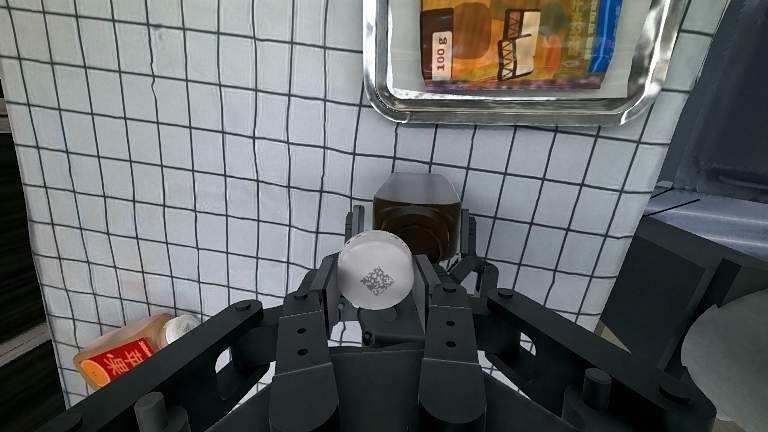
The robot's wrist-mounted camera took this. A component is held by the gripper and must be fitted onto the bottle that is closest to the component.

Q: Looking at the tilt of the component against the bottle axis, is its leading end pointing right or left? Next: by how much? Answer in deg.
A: left, 9°
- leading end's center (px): [375, 264]
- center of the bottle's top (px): [414, 252]
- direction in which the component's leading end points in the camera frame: [-0.04, -0.35, 0.94]
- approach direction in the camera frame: [0.10, -0.28, 0.95]
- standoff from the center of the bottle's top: 23.7 mm
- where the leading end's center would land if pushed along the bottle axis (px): [380, 247]
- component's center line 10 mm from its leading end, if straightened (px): [372, 273]
